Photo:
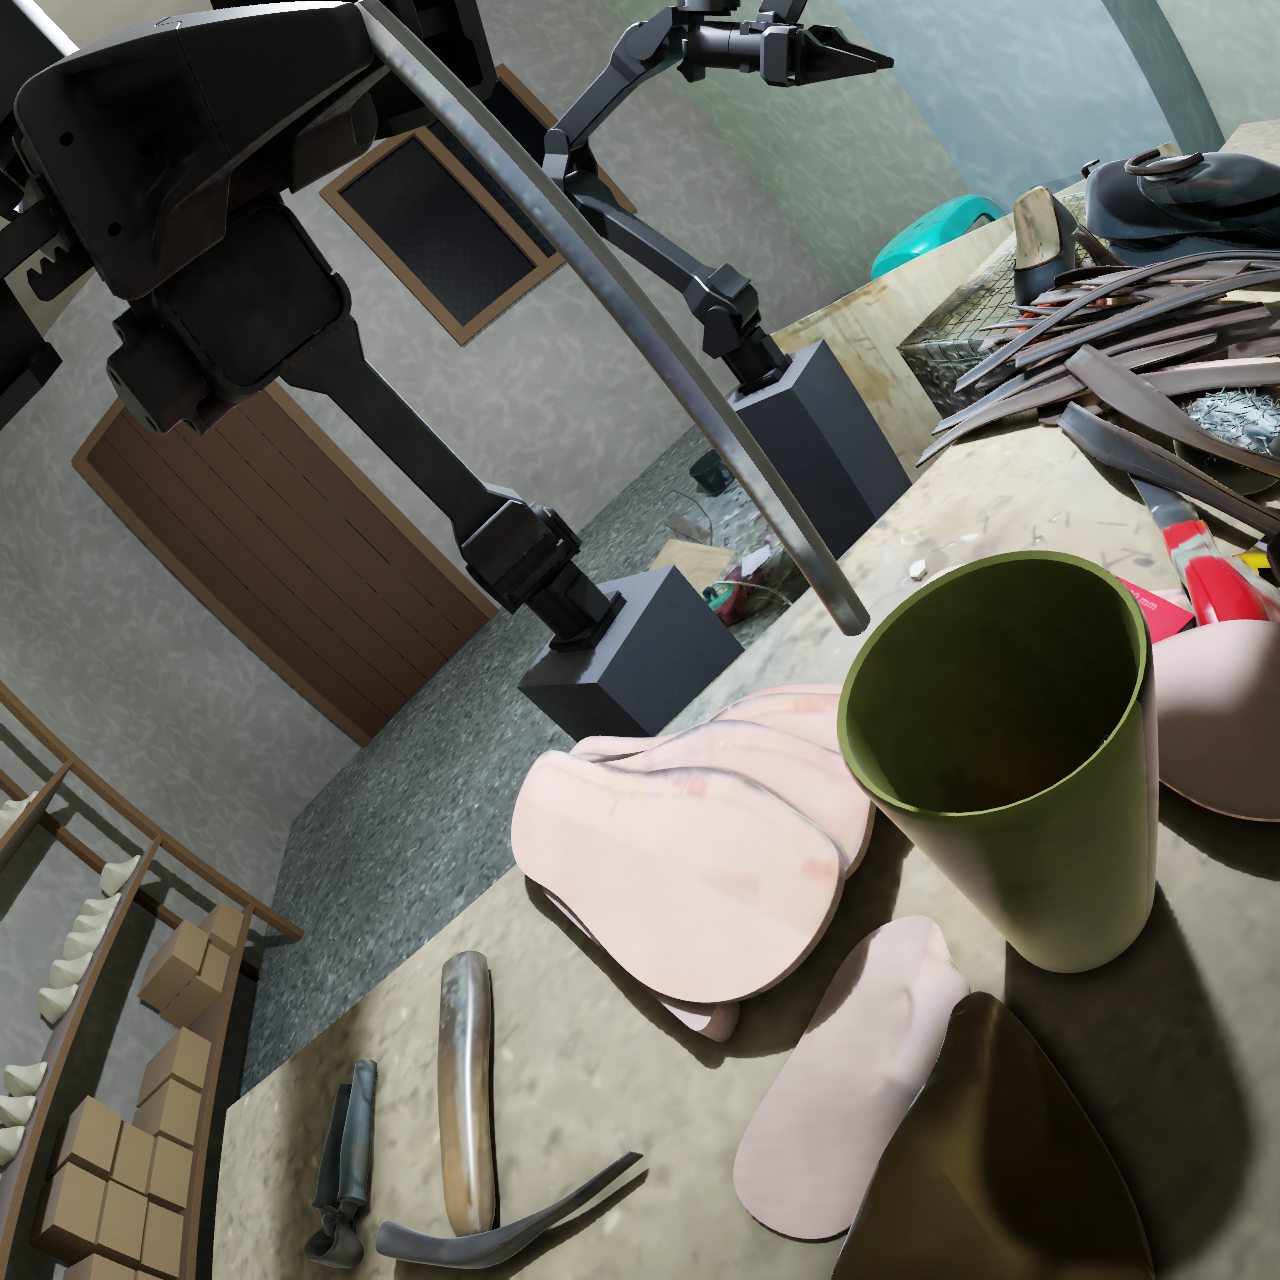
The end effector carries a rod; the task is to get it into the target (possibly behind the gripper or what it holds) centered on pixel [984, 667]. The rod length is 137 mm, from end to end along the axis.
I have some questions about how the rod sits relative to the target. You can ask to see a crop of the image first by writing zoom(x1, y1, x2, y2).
zoom(530, 380, 1180, 1030)
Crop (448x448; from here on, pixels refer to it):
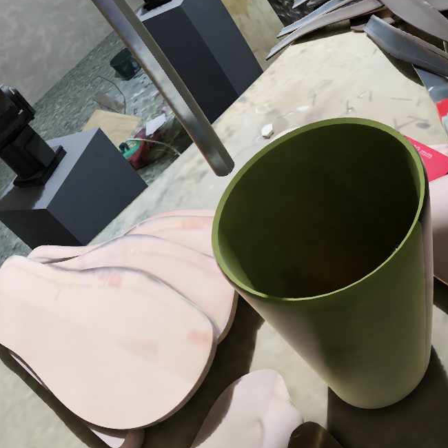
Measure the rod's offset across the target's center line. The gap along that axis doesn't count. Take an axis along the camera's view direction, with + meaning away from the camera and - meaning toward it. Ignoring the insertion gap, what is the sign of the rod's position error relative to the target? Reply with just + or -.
-
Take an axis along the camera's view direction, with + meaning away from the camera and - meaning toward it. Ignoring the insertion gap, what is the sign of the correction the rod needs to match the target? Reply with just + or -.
+
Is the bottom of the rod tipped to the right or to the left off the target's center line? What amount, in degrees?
1° left
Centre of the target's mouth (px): [313, 197]
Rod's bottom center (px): [226, 170]
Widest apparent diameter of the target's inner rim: 220 px
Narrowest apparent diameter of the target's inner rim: 159 px
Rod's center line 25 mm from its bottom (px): [181, 101]
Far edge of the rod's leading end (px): [223, 164]
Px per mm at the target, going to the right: 3.1
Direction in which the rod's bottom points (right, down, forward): [0.60, 0.67, 0.44]
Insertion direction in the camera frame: [0.62, 0.66, 0.43]
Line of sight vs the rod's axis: 54°
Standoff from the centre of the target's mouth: 28.6 mm
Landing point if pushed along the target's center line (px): [265, 233]
